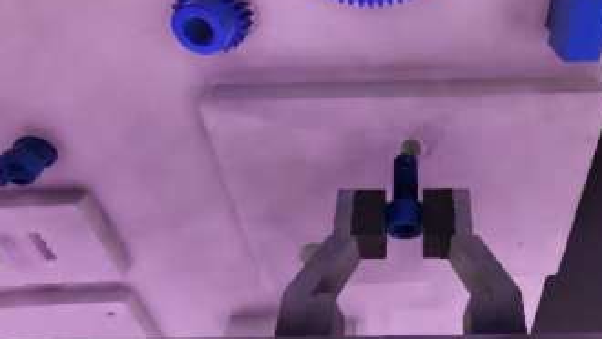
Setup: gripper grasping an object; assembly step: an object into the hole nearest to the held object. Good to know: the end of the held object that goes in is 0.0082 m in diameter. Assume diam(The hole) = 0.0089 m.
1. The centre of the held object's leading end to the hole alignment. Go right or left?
right

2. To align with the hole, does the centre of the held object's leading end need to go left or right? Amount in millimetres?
right, 2.3 mm

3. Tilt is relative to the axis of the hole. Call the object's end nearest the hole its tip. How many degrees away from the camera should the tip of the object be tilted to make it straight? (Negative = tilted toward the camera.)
15°

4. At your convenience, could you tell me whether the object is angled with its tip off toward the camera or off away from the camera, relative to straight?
Toward

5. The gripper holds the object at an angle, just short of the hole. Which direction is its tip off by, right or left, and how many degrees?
Right, 4 degrees

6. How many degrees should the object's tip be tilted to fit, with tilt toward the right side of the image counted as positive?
-4°

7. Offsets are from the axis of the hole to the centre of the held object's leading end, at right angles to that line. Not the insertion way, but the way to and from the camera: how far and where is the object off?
7.9 mm too close to the camera

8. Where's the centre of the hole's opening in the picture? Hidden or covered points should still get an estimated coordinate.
(410, 149)

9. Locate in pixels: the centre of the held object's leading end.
(405, 159)

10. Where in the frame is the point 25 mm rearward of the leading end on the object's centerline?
(404, 222)

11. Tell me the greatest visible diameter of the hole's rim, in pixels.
23 px

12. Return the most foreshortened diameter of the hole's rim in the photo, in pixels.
19 px

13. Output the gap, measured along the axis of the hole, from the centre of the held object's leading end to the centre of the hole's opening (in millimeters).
17.8 mm

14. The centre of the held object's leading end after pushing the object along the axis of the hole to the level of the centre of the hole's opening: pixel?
(403, 132)
